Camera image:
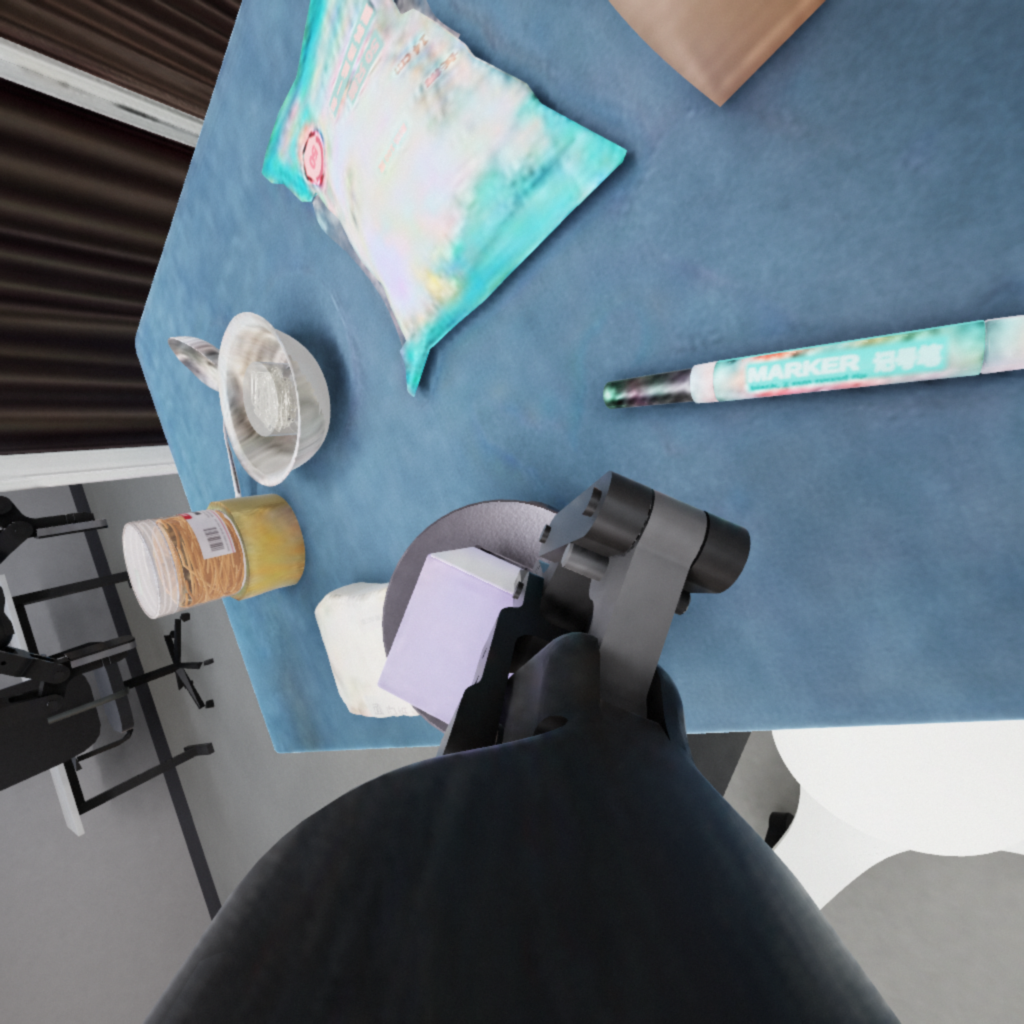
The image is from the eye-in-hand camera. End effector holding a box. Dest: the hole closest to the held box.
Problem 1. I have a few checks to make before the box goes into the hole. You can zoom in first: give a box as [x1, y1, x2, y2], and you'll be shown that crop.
[370, 450, 620, 700]
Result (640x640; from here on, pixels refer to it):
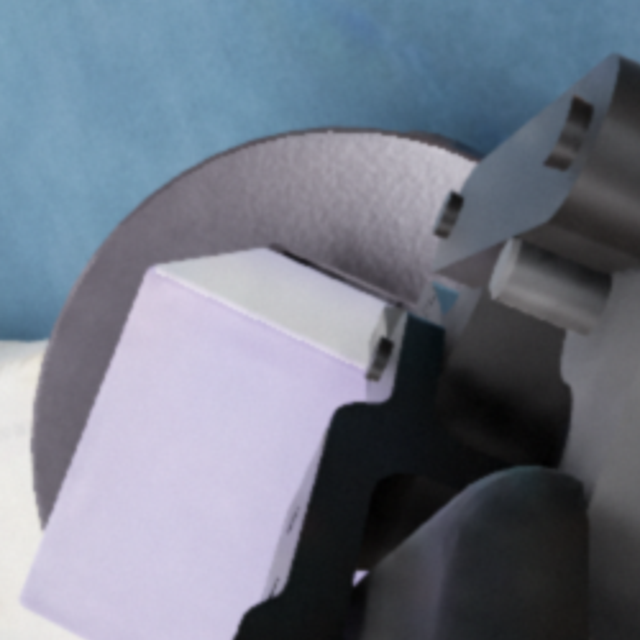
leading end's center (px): [334, 440]
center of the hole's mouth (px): [339, 433]
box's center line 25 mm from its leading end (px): [293, 474]
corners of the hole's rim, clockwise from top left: [271, 240], [531, 356], [412, 637], [147, 510]
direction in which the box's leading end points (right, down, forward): [0.23, 0.02, 0.97]
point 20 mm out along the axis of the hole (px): [332, 441]
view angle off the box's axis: 19°
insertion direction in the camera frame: [0.04, 0.16, 0.99]

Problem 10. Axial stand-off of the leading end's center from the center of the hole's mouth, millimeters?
Unclear when looking along the axis: about 6 to 30 mm. A side view would help.
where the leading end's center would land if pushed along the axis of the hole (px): [337, 436]

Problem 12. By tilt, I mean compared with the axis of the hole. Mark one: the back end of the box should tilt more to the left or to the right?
right

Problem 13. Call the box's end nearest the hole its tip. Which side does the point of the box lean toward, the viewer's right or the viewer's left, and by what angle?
The viewer's right, 11°

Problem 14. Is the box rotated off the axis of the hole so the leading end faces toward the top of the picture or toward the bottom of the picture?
up

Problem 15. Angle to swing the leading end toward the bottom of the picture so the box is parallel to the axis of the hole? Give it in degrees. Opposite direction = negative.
+8
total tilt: 14°
